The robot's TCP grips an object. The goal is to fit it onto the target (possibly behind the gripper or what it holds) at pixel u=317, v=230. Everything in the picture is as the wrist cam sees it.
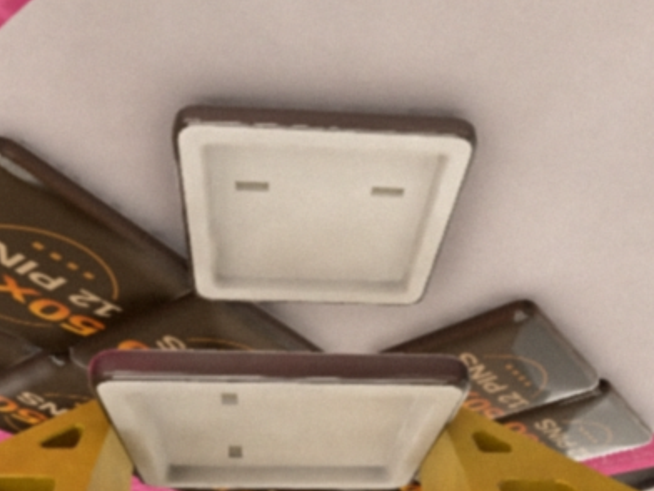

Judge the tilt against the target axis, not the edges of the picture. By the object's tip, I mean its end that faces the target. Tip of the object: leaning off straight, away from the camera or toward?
Toward
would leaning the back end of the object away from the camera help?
no
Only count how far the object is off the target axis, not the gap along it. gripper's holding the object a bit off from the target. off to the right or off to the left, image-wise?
to the left
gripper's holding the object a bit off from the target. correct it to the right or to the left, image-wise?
to the right
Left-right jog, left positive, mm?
-6.9 mm
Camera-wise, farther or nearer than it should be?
Nearer
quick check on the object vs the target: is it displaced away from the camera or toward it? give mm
toward the camera, 6.0 mm
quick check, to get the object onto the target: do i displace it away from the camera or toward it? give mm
away from the camera, 6.0 mm
